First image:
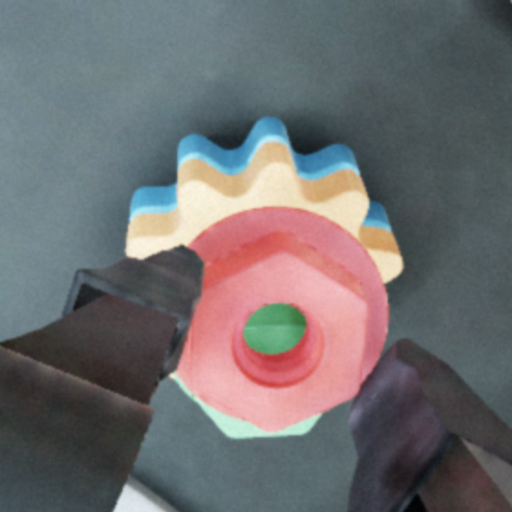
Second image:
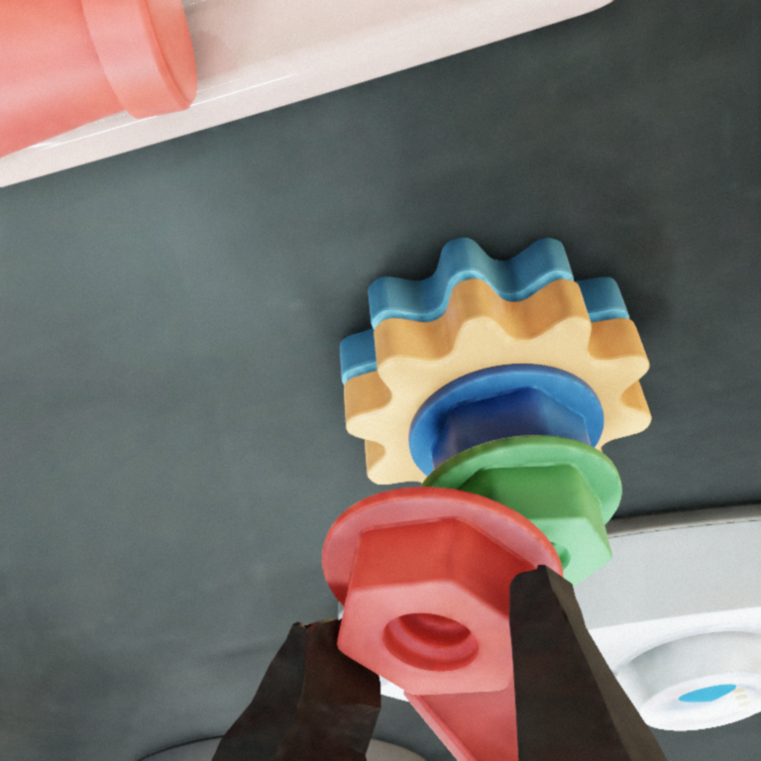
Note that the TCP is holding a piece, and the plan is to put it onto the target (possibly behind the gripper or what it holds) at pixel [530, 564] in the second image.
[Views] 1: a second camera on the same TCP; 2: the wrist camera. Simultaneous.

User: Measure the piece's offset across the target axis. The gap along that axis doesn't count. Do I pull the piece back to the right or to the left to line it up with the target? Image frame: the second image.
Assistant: right
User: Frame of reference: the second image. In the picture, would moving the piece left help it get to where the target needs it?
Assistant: No
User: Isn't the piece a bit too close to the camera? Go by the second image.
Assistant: Yes
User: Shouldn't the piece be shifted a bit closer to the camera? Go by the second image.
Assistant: No
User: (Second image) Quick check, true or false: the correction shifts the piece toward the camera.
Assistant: False
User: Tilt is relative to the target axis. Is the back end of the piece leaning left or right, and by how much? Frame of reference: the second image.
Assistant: Left, 13°
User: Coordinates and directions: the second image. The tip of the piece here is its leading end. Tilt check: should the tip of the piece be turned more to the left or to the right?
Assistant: left
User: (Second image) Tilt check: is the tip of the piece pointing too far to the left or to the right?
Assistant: right
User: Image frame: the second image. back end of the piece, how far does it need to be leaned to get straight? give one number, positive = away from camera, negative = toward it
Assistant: +10°
